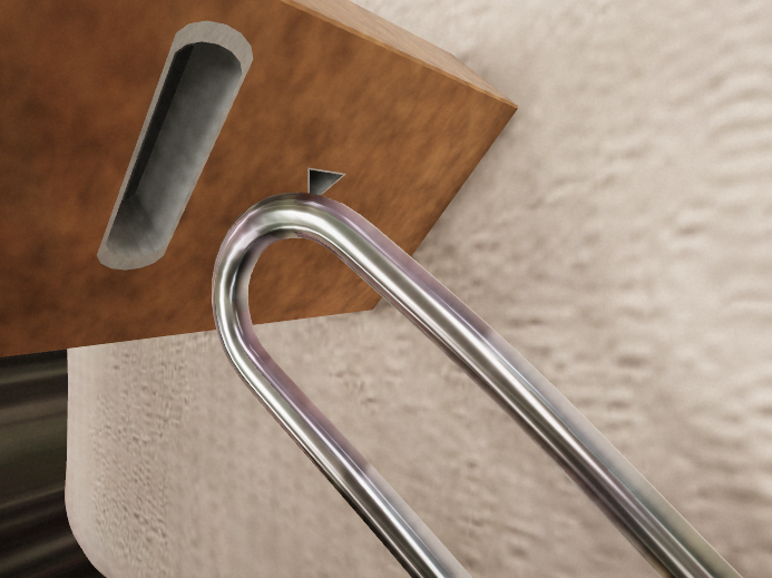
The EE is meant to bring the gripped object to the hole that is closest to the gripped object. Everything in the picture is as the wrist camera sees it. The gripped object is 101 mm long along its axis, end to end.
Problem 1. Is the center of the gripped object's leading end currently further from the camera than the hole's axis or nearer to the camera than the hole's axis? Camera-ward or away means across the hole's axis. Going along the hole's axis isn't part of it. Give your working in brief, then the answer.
Leading end at x=228, y=234, hole at x=170, y=162
Gap along the axis ≈ 12.9 mm
Pushed straight in, it lands at x=190, y=176
Its miss has a component of 21.9 px further from the camera
Scale that way ≈ 5.52 px/mm
Offset = 21.9 / 5.52 = 4.0 mm
Answer: Further

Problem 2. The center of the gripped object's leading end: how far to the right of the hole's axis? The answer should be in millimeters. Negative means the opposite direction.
1.3

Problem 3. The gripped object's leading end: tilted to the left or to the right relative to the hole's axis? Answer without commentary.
Left

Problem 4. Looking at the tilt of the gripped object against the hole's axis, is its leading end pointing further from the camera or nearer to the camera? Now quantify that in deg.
12° nearer

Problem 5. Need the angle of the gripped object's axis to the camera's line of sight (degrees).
62
